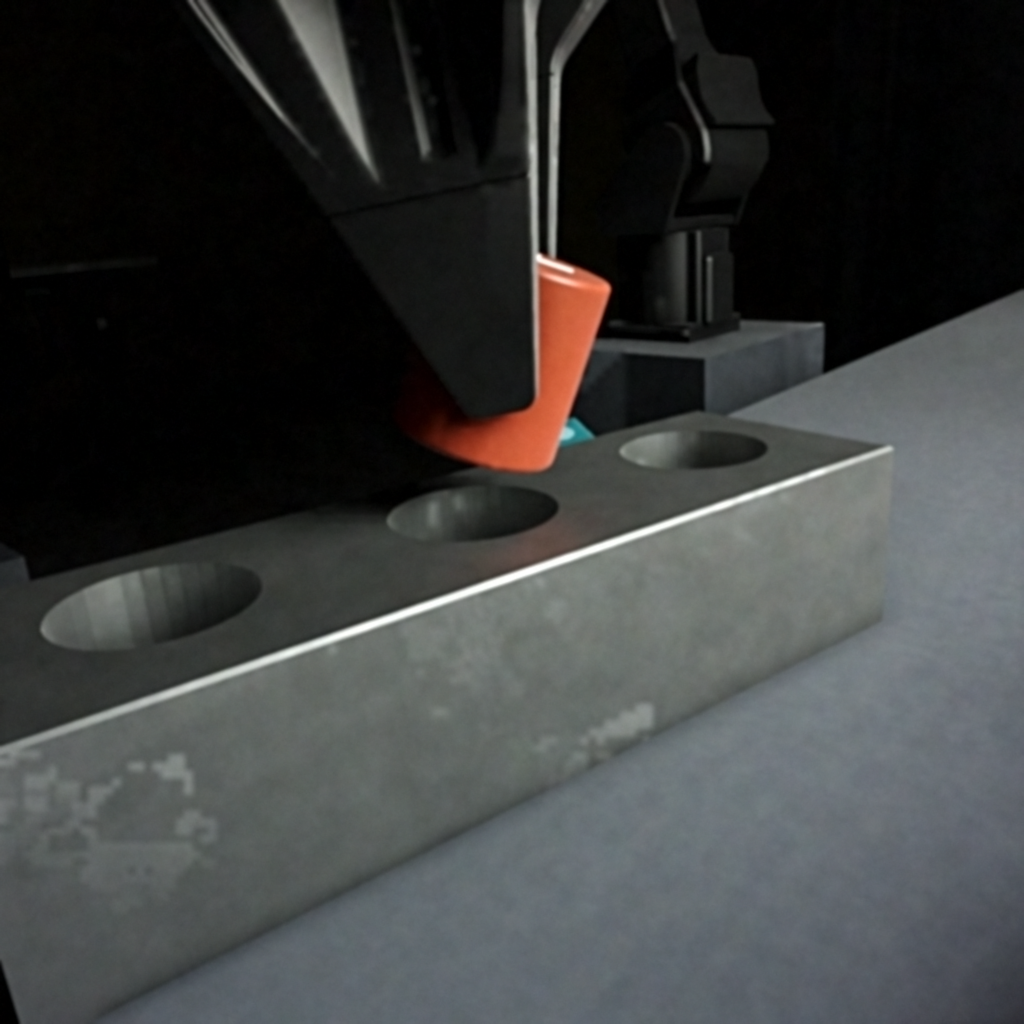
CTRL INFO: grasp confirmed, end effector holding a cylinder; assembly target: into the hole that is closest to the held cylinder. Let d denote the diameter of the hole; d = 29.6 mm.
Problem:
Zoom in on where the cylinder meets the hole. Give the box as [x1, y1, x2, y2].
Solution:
[300, 300, 590, 590]
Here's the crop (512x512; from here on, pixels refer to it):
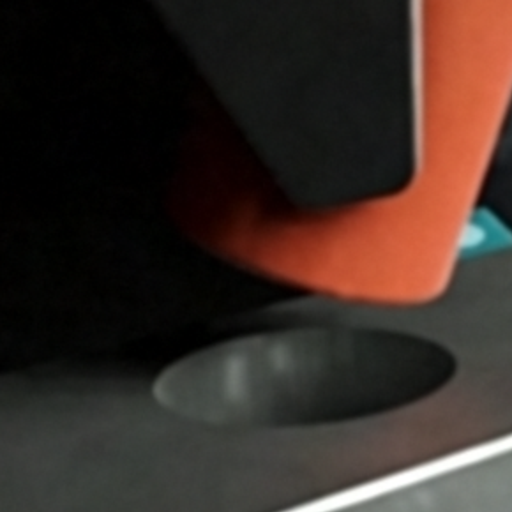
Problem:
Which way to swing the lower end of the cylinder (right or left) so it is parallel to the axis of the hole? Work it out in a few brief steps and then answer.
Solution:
Lower end at (305, 247)
10 mm back along its center line: (335, 152)
If it were straight, that would be at (296, 146)
The difference has a component of 38.1 px right
At about 10.38 px/mm, that's 38.1 / 10.38 = 3.7 mm
Its back end leans asin(3.7 / 10) = 22° that way, so its lower end points left
Answer: Right
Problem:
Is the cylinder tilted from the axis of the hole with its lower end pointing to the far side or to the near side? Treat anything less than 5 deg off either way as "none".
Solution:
none
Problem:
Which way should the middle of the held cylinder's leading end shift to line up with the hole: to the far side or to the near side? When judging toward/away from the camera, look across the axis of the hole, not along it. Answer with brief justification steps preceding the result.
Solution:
Lower end at (305, 247), hole at (305, 373)
Gap along the axis ≈ 11.2 mm
Pushed straight in, it lands at (313, 355)
Its miss has a component of 16.9 px to the far side
Scale that way ≈ 3.13 px/mm
Offset = 16.9 / 3.13 = 5.4 mm
Answer: Near side
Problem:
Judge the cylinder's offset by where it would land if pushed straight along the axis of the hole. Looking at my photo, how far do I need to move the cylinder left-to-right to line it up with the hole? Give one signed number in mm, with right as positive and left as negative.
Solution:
-0.9 mm
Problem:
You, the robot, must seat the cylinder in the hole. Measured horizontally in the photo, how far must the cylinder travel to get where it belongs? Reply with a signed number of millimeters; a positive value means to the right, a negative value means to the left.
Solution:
-0.9 mm
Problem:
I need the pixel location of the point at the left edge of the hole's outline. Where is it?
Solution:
(152, 386)
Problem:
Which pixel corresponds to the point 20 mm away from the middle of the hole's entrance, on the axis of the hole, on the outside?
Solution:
(288, 170)
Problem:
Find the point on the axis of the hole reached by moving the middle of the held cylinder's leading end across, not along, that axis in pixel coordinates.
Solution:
(296, 261)
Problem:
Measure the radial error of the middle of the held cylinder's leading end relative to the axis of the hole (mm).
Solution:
5.5 mm
